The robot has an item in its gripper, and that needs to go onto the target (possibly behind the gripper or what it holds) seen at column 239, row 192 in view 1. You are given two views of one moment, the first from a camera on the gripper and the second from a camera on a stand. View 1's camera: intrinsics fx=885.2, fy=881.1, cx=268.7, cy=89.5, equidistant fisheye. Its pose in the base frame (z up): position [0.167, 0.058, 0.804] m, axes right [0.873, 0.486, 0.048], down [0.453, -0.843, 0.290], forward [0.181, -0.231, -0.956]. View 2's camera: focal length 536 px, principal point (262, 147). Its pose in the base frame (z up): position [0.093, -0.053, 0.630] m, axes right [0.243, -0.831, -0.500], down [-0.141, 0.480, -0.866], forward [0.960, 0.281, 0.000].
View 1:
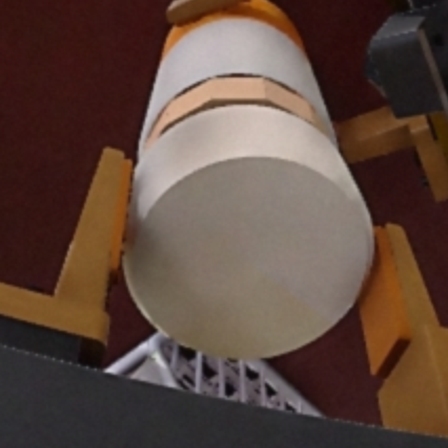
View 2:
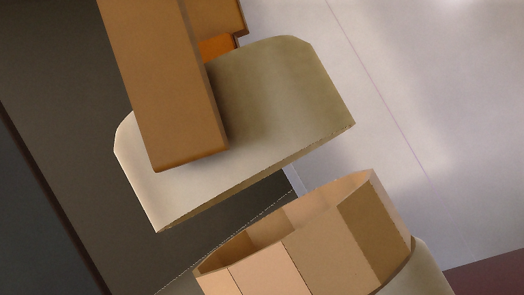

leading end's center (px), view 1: (240, 212)
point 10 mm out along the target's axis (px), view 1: (240, 210)
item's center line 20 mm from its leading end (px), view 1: (249, 256)
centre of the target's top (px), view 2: (281, 220)
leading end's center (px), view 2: (257, 178)
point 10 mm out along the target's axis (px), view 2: (259, 182)
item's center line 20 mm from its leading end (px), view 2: (216, 103)
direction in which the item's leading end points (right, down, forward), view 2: [0.48, 0.87, -0.08]
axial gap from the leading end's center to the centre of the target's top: 11.0 mm
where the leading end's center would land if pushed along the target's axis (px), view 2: (281, 220)
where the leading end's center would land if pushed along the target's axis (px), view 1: (239, 192)

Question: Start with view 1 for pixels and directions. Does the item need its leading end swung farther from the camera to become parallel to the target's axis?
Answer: yes

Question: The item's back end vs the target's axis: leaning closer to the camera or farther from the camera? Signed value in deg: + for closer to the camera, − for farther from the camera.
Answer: -2

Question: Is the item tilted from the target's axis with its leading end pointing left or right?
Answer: left
